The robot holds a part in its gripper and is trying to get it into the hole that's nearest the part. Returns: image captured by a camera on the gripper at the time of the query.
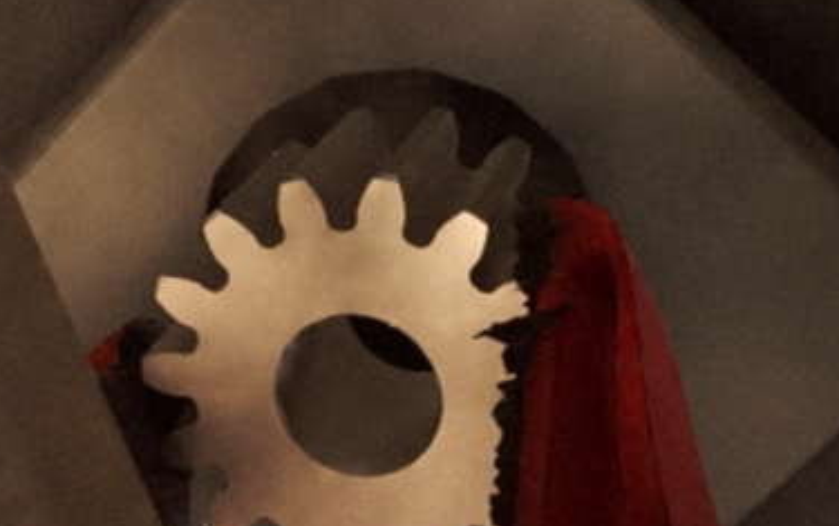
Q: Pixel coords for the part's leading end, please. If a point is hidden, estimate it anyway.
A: (415, 301)
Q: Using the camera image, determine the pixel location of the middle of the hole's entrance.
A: (397, 262)
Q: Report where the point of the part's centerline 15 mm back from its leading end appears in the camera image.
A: (383, 354)
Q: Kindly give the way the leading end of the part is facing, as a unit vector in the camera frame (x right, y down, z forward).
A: [0.26, -0.21, 0.94]
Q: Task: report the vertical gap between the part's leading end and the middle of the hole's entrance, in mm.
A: 8 mm
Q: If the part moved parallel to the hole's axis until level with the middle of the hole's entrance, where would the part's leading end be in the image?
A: (415, 271)
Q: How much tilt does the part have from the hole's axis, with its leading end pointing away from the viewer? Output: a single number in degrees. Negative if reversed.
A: 3
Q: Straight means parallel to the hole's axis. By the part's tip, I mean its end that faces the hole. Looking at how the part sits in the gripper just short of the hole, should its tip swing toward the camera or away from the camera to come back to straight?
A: Its tip should swing 3° toward the camera.
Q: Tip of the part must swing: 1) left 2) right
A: 1
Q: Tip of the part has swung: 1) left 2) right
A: 2
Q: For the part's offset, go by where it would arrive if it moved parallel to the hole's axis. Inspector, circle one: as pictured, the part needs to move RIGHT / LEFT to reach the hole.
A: Left
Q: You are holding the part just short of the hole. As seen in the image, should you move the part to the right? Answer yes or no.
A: No
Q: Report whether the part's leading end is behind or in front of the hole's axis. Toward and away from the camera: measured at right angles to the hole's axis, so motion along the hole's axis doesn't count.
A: behind
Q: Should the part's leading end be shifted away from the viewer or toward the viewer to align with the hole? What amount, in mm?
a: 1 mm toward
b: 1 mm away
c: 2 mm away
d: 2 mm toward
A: a
